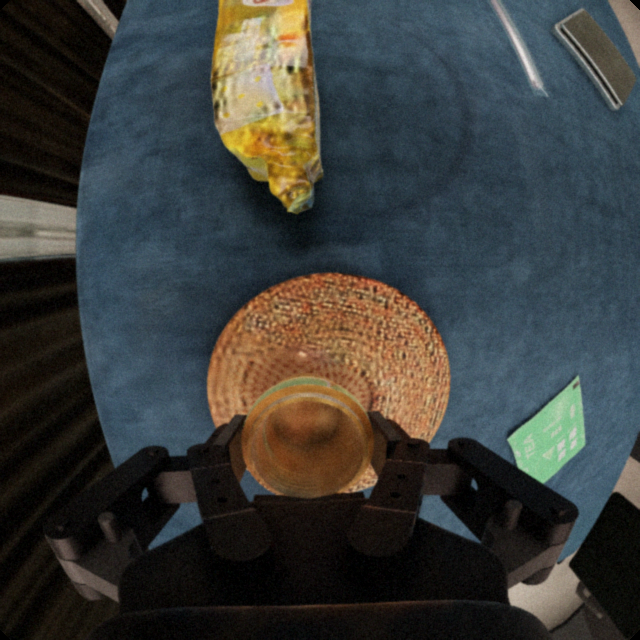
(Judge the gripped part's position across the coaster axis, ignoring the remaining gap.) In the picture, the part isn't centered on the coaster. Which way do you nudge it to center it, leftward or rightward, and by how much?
Rightward, 14.4 mm
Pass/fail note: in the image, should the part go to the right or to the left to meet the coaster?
To the right
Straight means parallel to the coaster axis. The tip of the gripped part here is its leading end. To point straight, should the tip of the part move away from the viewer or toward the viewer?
toward
